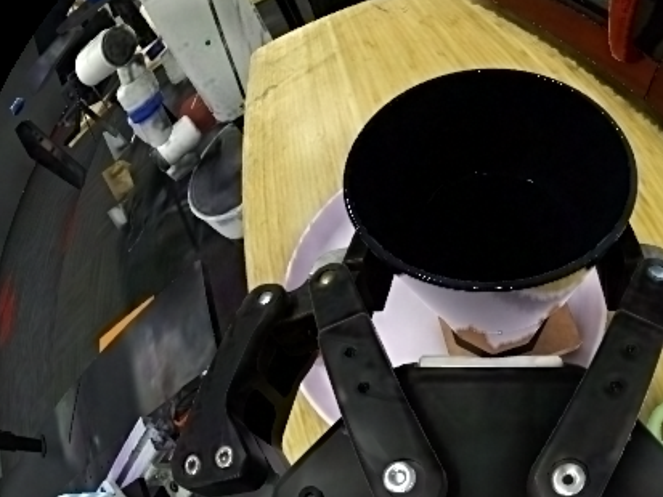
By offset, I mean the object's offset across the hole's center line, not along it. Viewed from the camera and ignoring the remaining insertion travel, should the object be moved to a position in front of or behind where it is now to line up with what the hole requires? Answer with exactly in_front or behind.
behind
